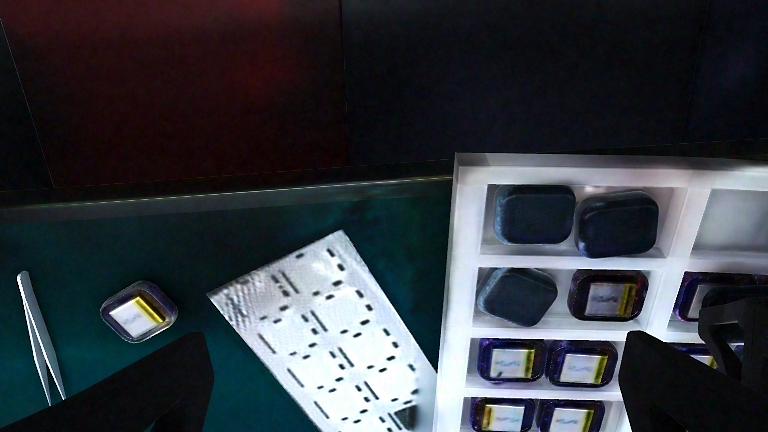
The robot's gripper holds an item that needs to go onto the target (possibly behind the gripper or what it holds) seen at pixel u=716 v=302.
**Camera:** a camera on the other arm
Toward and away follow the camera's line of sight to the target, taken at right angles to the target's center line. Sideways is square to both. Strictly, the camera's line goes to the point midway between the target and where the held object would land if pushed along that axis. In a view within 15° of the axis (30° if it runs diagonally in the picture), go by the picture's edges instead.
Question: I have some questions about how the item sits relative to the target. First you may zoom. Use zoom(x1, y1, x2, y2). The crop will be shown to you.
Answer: zoom(628, 230, 768, 370)
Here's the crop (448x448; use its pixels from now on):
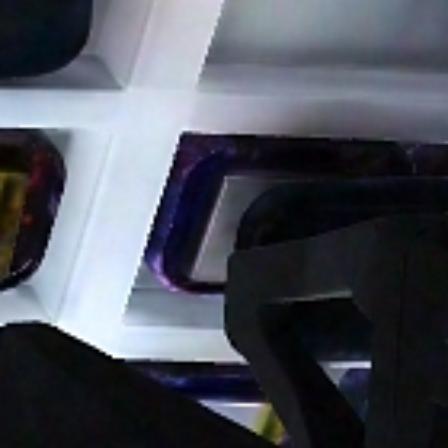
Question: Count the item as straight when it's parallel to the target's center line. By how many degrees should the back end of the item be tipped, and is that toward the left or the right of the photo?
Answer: 8°, toward the left.
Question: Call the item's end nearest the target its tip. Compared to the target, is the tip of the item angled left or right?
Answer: Left.
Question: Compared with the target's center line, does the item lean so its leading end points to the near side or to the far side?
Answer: far side
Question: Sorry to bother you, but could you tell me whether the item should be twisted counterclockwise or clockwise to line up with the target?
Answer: Clockwise
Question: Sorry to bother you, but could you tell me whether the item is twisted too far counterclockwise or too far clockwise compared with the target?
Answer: Counterclockwise
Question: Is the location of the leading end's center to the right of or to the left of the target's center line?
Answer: right
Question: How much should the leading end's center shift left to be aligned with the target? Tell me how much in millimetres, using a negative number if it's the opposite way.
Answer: 5
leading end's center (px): [351, 270]
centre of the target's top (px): [281, 233]
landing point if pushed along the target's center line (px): [306, 222]
